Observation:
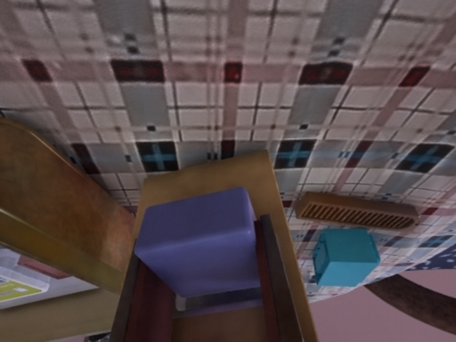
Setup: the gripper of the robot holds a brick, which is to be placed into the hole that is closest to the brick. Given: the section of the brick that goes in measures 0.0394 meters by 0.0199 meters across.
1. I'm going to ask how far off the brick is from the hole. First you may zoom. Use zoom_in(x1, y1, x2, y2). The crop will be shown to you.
zoom_in(120, 132, 330, 342)
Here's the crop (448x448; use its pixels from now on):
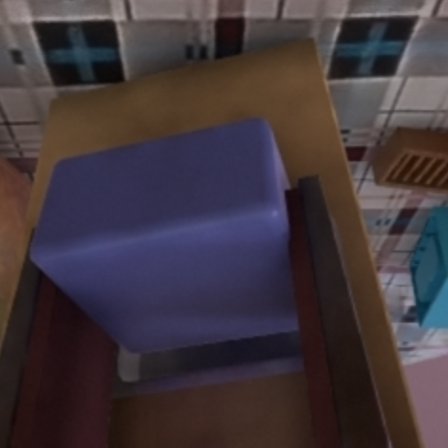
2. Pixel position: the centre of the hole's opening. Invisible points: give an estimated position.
(220, 300)
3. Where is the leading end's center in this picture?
(220, 295)
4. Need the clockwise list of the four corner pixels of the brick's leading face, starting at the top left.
(136, 266), (306, 237), (321, 329), (127, 358)
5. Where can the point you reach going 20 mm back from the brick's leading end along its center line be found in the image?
(190, 245)
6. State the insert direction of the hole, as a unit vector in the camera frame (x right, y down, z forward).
[0.25, 0.64, 0.73]
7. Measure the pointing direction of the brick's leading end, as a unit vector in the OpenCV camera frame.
[0.26, 0.71, 0.65]
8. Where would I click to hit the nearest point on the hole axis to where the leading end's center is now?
(217, 297)
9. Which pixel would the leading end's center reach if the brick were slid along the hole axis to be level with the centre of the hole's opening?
(223, 299)
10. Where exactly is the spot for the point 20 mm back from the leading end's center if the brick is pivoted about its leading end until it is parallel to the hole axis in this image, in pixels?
(190, 256)
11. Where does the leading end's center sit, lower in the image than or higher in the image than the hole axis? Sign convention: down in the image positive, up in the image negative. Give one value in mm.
-0.3
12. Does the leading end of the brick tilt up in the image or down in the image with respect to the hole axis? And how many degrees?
6 degrees down
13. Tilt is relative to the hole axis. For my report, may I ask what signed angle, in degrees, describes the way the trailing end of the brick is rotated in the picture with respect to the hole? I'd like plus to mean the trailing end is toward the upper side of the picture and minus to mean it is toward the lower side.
+6°
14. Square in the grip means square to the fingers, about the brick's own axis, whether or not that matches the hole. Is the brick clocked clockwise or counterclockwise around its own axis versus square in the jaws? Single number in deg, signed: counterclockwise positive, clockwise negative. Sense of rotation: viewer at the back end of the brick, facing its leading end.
0
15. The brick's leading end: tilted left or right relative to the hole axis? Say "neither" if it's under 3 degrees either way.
neither
